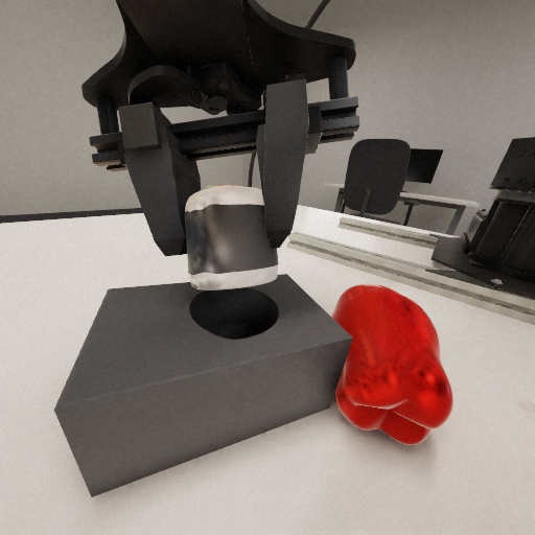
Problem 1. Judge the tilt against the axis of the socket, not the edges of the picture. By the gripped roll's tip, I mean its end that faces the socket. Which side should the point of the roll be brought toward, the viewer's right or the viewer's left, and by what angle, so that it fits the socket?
The viewer's left, 9°
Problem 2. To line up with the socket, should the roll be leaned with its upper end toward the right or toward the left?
Its upper end should be leaned toward the right.
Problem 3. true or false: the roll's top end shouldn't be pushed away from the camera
true
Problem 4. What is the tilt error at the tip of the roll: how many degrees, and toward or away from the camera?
20° toward the camera
